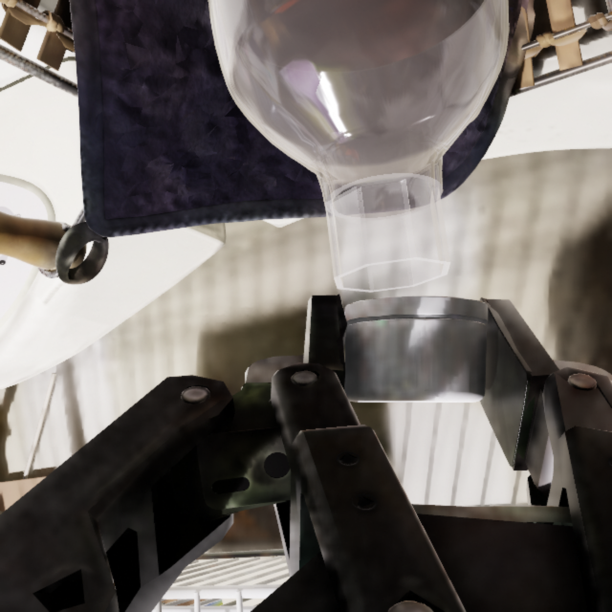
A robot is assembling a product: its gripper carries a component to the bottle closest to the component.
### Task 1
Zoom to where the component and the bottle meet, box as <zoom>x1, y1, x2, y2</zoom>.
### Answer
<zoom>310, 230, 540, 460</zoom>
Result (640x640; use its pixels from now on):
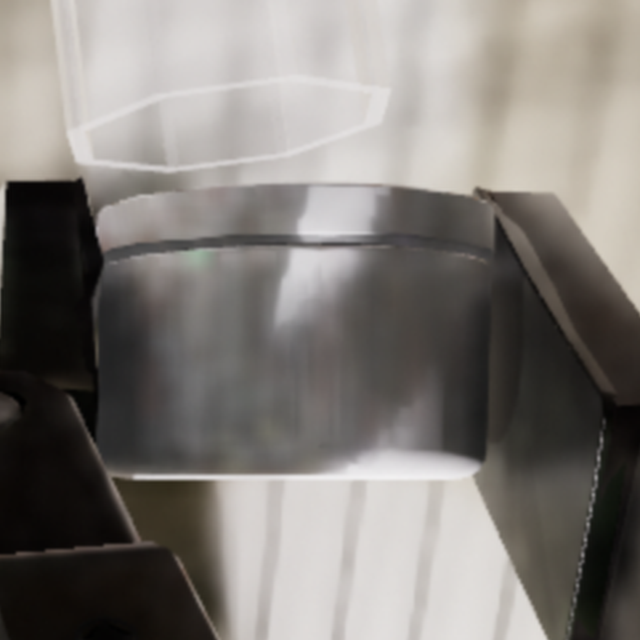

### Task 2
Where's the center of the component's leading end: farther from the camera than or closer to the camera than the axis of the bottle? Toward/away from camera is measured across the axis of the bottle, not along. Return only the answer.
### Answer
Farther

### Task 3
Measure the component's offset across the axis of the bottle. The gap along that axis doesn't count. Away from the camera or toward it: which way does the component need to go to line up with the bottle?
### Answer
toward

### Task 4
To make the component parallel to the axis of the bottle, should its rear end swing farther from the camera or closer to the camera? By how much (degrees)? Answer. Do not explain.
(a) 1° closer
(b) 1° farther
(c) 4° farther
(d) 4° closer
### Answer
d

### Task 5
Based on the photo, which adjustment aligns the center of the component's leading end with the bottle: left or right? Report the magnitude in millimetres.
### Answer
4.0 mm left

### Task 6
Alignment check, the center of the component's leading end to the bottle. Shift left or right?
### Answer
Left

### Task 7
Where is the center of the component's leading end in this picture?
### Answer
(291, 213)

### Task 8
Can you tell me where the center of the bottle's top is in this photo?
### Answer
(228, 128)

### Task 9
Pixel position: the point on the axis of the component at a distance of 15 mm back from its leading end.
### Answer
(295, 404)

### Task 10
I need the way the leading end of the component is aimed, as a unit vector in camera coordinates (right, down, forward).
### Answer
[0.00, -0.99, 0.14]

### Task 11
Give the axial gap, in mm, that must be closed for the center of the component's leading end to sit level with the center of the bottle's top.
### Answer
6.7 mm

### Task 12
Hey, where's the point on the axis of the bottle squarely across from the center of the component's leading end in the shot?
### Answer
(239, 212)

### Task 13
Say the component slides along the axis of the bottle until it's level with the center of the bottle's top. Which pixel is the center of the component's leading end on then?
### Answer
(280, 130)
